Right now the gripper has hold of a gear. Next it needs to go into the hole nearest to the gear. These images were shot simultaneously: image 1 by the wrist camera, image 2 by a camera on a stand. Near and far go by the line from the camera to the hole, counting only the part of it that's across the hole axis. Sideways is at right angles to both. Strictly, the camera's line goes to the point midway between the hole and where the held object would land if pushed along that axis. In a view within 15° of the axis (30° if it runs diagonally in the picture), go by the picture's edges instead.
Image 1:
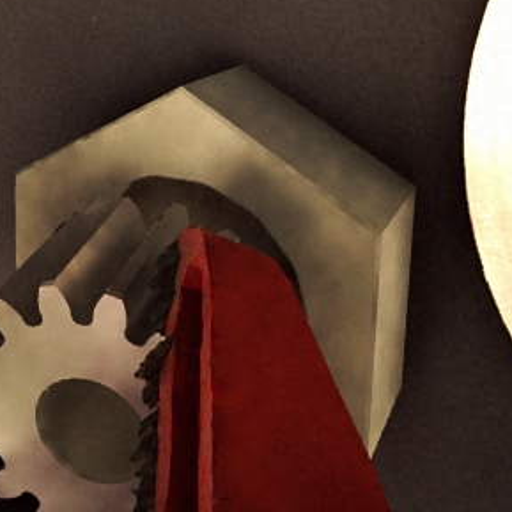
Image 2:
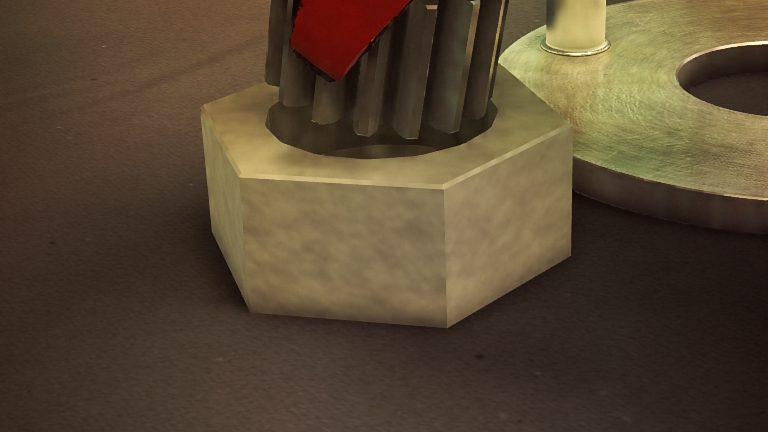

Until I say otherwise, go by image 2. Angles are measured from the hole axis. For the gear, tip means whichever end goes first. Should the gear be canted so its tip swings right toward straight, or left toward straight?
Right

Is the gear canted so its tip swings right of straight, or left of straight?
Left

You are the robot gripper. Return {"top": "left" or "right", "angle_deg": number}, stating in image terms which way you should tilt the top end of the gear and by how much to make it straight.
{"top": "left", "angle_deg": 9}

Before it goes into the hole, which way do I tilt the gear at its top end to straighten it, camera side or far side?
Far side

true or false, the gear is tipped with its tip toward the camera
false
